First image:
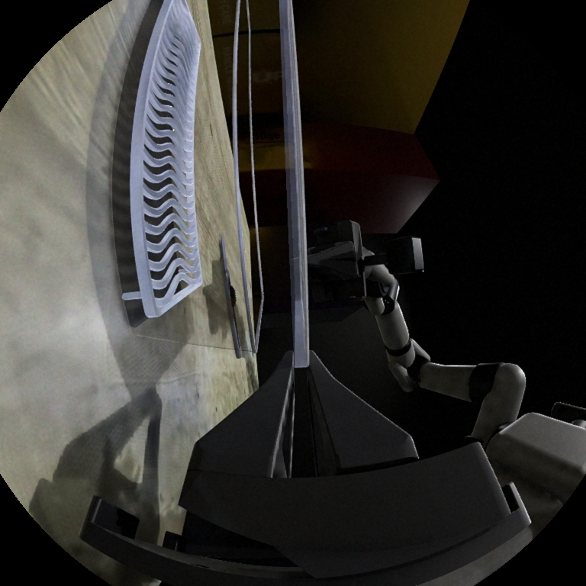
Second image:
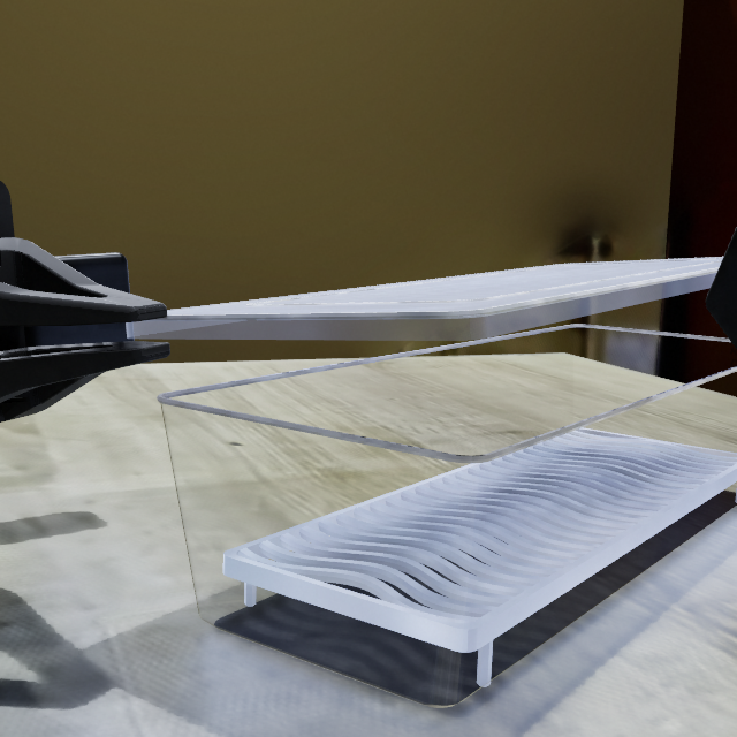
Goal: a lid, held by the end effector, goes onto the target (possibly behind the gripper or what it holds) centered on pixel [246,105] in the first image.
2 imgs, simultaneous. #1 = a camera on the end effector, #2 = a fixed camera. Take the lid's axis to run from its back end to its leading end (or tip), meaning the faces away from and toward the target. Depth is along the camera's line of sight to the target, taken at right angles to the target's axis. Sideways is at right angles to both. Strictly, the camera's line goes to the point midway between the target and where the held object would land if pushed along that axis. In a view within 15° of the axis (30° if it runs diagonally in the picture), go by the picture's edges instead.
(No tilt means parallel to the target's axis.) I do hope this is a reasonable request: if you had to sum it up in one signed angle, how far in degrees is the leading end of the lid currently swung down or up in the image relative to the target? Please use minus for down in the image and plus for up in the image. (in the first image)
-2°
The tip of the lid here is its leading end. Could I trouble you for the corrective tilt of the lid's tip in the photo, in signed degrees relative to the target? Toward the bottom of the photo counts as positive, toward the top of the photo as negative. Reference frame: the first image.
-2°
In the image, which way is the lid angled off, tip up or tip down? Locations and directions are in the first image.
Tip down
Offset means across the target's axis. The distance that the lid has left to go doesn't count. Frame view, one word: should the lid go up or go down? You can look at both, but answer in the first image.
down
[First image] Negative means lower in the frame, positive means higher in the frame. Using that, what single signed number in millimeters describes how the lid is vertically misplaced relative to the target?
+1.3 mm
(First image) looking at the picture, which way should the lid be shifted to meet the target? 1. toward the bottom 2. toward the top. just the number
1
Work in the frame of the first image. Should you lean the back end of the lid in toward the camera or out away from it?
away
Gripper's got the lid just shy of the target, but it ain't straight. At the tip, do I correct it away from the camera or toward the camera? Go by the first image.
Toward
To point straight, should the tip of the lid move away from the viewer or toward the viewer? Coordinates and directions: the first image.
toward
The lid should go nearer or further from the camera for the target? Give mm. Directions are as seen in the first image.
Further, 4.2 mm.
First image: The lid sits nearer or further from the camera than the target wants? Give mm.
Nearer, 4.2 mm.
